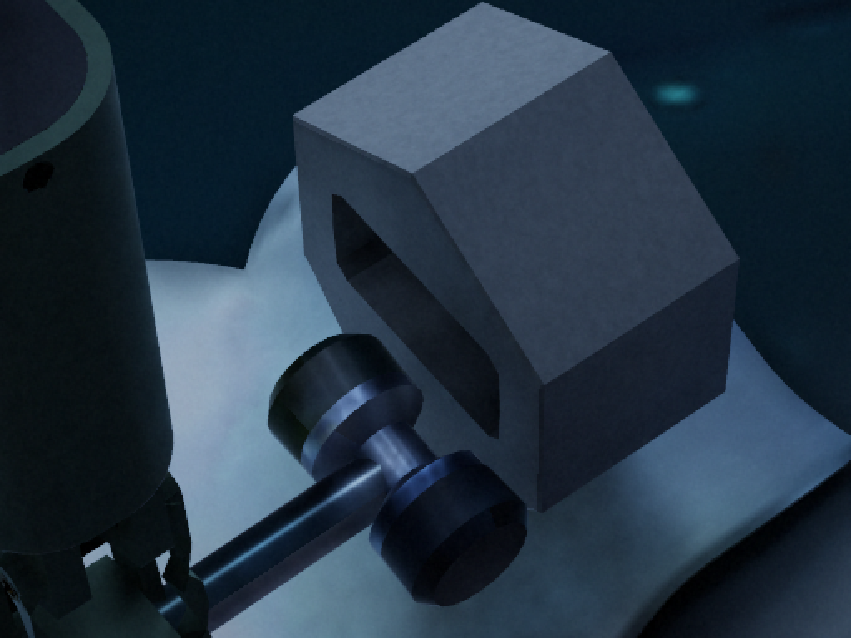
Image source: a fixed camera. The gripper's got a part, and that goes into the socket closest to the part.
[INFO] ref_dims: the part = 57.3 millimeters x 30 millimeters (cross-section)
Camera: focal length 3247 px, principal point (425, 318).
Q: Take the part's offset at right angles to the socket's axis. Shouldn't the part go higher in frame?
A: Yes

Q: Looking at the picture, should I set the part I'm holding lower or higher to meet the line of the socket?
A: higher

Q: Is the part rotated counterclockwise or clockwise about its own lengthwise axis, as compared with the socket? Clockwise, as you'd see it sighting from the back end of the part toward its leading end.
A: clockwise

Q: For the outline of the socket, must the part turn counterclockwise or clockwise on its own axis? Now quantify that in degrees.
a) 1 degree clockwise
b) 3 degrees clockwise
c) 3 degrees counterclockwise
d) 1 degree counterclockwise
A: c

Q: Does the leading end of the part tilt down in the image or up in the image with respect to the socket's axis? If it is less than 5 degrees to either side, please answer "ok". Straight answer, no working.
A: ok

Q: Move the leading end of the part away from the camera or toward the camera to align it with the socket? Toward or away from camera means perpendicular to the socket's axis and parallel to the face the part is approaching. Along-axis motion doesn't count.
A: away

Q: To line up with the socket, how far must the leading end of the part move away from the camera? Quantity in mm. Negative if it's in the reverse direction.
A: 2.3

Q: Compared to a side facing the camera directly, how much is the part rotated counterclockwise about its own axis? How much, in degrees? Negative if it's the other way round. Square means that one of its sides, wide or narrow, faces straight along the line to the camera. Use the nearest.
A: 24

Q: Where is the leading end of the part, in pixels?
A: (454, 429)

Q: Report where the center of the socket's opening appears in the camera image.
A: (414, 316)

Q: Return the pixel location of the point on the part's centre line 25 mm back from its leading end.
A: (357, 494)

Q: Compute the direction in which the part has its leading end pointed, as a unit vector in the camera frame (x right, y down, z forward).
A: [0.79, -0.52, 0.32]

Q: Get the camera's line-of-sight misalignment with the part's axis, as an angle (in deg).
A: 72 degrees

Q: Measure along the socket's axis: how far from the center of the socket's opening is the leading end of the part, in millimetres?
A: 7.0 mm

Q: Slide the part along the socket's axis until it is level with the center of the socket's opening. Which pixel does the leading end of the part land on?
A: (480, 412)
